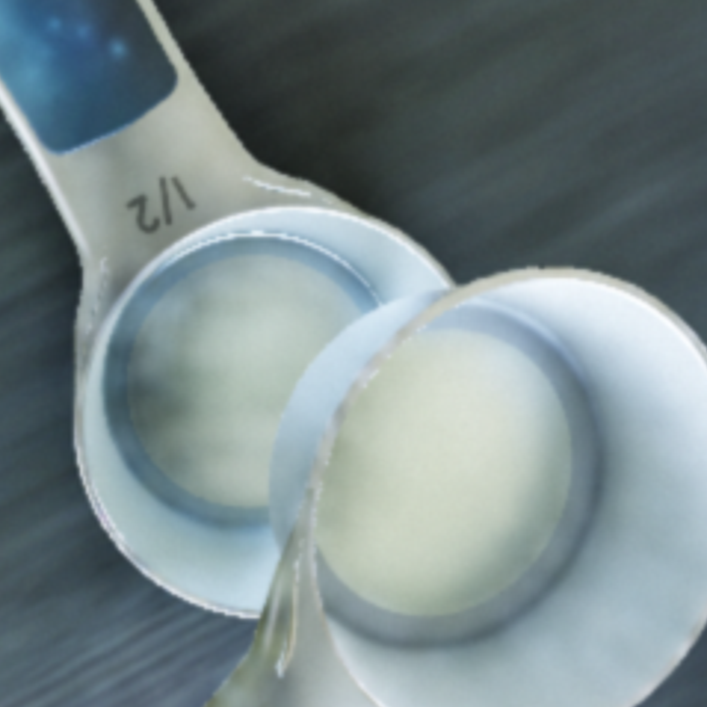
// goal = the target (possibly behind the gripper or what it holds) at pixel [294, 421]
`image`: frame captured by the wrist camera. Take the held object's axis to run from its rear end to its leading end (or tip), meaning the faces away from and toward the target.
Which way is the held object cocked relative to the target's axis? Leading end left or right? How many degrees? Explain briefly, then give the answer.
Leading end at [442, 475]
20 mm back along its center line: [515, 510]
If it were straight, that would be at [507, 521]
The difference has a component of 8.0 px right
At about 7.44 px/mm, that's 8.0 / 7.44 = 1.1 mm
Its rear end leans asin(1.1 / 20) = 3° that way, so its leading end points left
Answer: Left, 3°
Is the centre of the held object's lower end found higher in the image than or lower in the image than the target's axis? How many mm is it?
Lower, 2.9 mm
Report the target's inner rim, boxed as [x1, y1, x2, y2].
[84, 210, 482, 610]
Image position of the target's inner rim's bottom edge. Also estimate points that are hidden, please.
[294, 611]
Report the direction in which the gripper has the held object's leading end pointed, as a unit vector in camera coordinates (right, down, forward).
[-0.29, -0.16, 0.95]
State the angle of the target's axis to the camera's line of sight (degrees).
19°
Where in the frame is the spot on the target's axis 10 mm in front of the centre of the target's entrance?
[309, 435]
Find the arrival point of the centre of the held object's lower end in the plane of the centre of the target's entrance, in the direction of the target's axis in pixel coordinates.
[383, 432]
